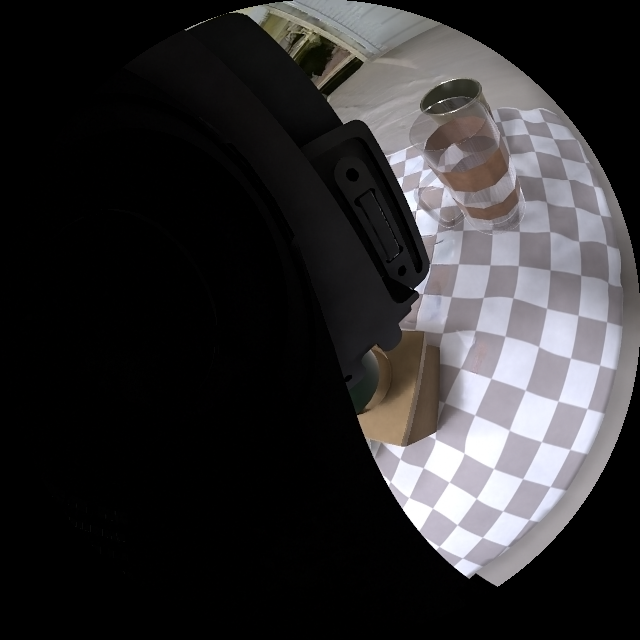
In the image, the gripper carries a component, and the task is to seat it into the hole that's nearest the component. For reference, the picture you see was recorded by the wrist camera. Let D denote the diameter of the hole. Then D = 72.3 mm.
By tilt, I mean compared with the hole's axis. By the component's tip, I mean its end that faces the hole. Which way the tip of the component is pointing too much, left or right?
It points too much to the right.

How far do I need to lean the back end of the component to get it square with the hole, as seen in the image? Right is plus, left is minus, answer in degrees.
6°

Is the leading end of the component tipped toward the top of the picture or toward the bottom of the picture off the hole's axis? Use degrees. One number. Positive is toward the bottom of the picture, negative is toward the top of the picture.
9

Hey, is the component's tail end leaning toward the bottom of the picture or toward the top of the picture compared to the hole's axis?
Up

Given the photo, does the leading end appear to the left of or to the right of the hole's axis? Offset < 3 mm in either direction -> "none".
Left

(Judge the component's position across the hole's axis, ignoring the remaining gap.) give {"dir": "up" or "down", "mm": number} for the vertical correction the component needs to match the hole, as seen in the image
{"dir": "up", "mm": 10.7}

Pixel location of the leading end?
(337, 380)

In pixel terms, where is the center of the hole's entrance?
(352, 377)

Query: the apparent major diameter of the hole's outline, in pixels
78 px

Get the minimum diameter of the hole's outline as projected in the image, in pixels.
68 px

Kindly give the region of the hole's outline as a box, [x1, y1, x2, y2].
[317, 341, 391, 415]

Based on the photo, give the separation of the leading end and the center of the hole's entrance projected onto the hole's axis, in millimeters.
25.7 mm

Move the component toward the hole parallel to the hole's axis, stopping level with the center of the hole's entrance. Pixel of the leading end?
(349, 388)
